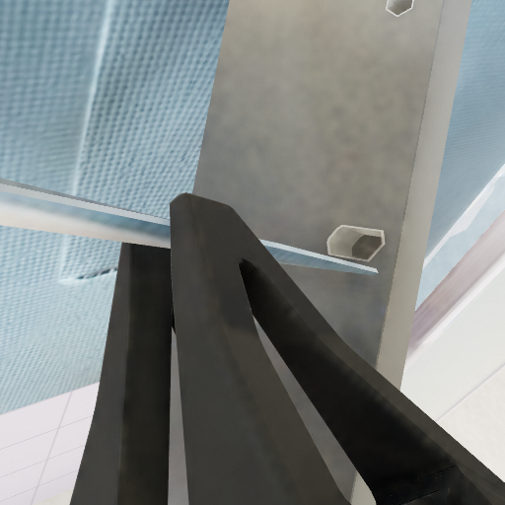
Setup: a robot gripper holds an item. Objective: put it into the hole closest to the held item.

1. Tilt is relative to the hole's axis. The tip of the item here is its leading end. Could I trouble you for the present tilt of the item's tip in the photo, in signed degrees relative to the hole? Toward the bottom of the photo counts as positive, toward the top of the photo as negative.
-2.0°

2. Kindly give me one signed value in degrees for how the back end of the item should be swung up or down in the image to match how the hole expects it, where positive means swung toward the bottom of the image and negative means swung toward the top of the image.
-2.0°

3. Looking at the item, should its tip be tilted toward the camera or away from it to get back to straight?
away

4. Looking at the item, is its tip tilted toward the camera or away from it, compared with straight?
toward

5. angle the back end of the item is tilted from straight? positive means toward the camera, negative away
-3.8°

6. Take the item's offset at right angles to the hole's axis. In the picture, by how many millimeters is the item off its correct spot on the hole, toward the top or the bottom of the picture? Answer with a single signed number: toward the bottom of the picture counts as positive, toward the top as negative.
+6.4 mm

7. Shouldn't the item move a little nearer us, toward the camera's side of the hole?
No

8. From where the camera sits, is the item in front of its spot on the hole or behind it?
in front
